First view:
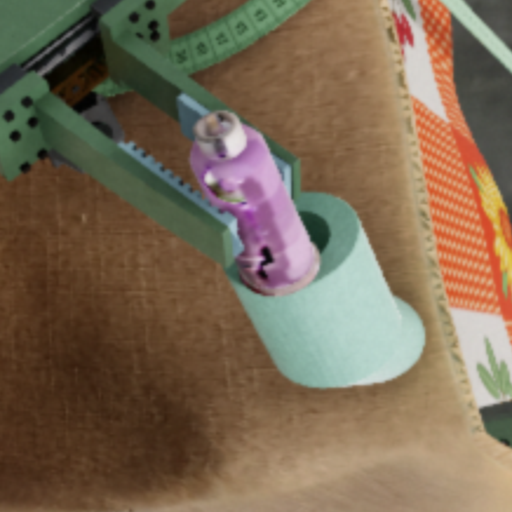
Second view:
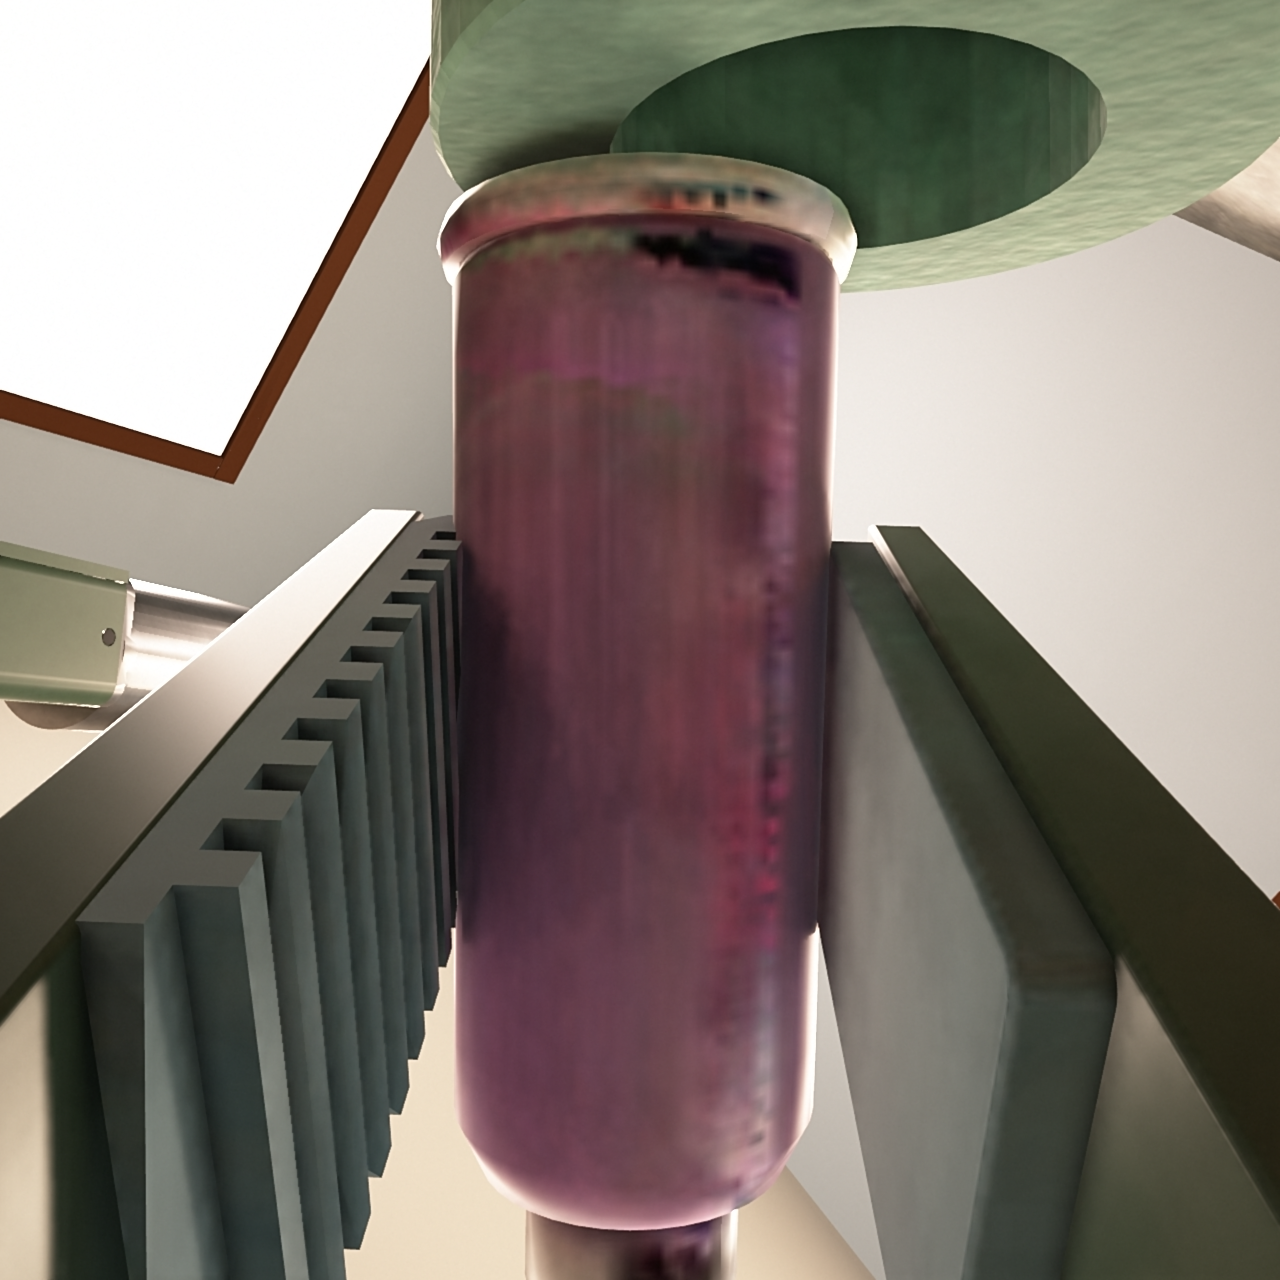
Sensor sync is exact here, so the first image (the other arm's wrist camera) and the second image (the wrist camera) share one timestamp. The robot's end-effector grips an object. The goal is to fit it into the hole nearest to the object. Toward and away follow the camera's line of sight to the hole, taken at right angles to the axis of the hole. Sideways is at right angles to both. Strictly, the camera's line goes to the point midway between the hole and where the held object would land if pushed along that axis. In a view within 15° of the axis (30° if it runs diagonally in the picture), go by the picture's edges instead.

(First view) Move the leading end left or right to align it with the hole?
right
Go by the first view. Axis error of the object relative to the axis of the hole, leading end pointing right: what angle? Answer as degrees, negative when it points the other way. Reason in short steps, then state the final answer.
Leading end at [280, 267]
50 mm back along its center line: [237, 167]
If it were straight, that would be at [231, 165]
The difference has a component of 4.9 px right
At about 3.22 px/mm, that's 4.9 / 3.22 = 1.5 mm
Its tail end leans asin(1.5 / 50) = 2° that way, so its leading end points left
Final answer: -2
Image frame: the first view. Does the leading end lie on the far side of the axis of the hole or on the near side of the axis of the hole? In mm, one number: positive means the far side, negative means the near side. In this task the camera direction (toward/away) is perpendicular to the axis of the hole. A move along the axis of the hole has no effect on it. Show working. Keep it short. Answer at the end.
The first view: leading end at [280, 267], hole at [289, 239]
The second view: leading end at [646, 233], hole at [848, 162]
Let g be the gap along the axis, d the offset away from the first view's camera, and s the offset to the right in the first view
s ≈ -6.7 mm
In the first view it looks -7.6 mm out along the axis: 0.73 g + 0.69 d + 0.01 s = -7.6
In the second view it looks 3.4 mm out along the axis: 0.91 g - 0.31 d + 0.26 s = 3.4
Solving: g = 1.4 mm, d = -12.4 mm
Final answer: -12.4
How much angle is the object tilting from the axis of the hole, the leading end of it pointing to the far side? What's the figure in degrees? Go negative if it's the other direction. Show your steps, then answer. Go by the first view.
If it were straight, the object would be seen about 46° from end-on
It's seen about 43° from end-on
Its tail end leans 46 - 43 = 3° to the near side, so its leading end points to the far side
Final answer: 3
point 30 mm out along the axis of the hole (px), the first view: [261, 181]
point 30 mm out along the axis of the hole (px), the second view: [848, 665]
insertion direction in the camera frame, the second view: [0.00, -1.00, 0.02]
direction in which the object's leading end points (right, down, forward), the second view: [0.00, -1.00, -0.03]
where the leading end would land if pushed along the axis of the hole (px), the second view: [646, 212]
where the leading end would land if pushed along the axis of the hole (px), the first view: [281, 269]
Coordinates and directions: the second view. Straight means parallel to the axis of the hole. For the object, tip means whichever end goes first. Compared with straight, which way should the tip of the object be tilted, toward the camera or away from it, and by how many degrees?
Away from the camera, 3°
